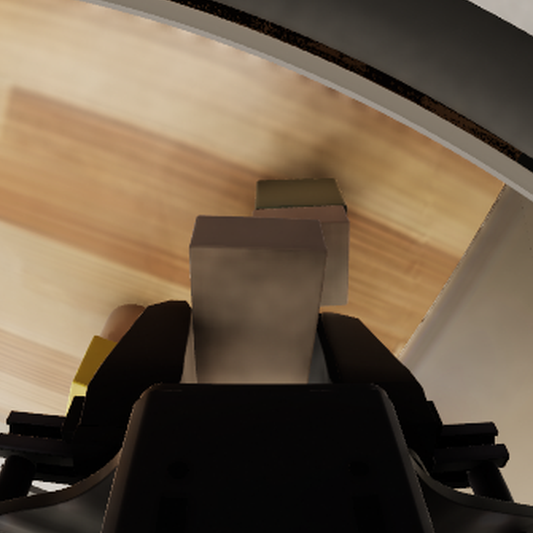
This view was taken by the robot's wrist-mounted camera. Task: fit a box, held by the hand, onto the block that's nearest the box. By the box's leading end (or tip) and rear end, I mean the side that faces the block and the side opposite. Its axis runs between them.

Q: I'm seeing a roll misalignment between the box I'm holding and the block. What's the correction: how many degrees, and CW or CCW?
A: 6° CCW

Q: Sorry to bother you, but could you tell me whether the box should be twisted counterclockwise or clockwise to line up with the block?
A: Counterclockwise

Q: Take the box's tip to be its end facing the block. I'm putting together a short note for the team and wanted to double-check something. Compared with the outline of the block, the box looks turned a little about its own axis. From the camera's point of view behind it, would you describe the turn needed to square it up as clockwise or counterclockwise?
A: Counterclockwise

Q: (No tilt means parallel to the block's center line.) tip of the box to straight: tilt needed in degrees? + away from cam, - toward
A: +5°

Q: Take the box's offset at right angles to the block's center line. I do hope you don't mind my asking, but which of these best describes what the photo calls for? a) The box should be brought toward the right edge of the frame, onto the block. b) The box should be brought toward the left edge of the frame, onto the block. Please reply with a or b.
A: a

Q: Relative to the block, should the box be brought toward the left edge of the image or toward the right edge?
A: It should be brought toward the right edge.

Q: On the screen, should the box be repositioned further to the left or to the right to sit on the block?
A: It should be repositioned further to the right.
